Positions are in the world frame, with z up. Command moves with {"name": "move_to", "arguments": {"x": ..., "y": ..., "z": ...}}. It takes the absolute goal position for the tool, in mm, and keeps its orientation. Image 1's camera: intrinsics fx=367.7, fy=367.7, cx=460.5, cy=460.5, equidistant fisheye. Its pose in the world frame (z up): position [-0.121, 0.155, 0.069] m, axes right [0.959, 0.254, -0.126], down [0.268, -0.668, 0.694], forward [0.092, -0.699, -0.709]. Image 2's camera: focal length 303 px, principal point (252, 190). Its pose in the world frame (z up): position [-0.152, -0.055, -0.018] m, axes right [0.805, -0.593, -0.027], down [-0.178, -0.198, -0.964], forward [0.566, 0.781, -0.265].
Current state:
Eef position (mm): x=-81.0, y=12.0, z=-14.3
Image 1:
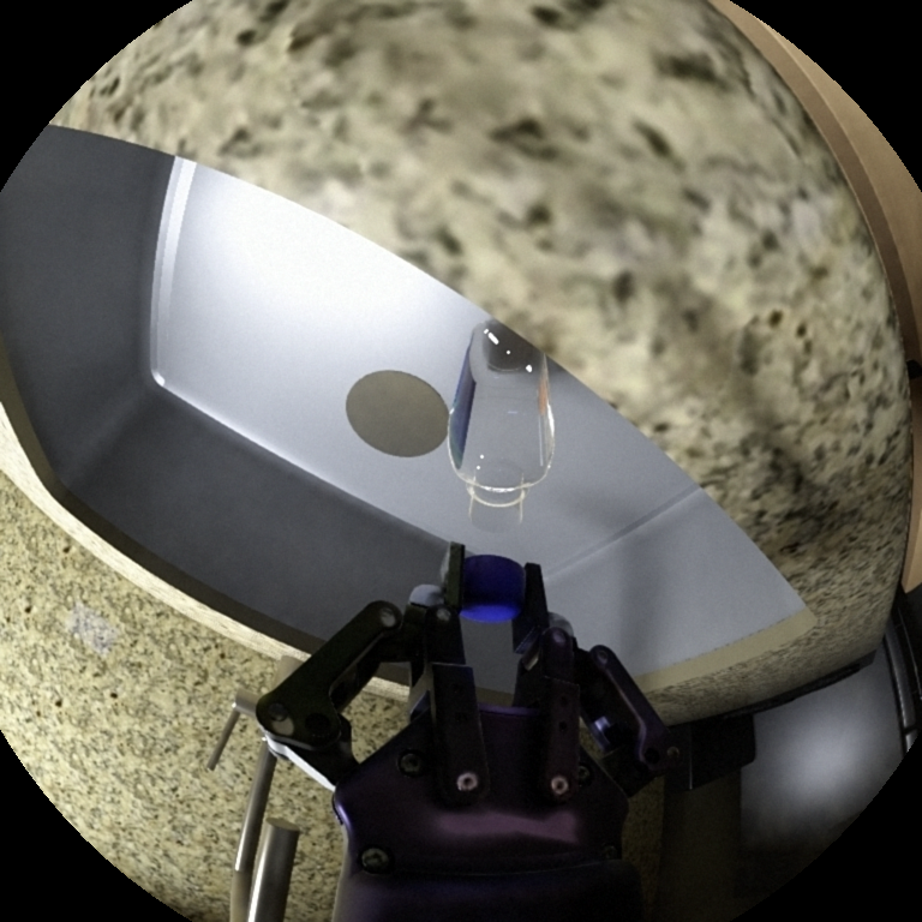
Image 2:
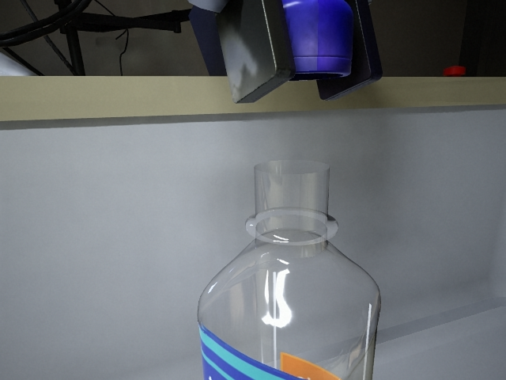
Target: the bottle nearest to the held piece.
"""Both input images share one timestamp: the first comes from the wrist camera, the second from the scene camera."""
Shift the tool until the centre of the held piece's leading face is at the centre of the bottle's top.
{"name": "move_to", "arguments": {"x": -81.7, "y": 14.4, "z": -61.1}}

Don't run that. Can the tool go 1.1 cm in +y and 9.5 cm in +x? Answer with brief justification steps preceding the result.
Now at x=-81.0, y=12.0, z=-14.3
Move by x=95.0, y=11.0, z=0.0
x: -81.0 + 95.0 = 14.0
y: 12.0 + 11.0 = 23.0
z: -14.3 + 0.0 = -14.3
Answer: {"name": "move_to", "arguments": {"x": 14.0, "y": 23.0, "z": -14.3}}
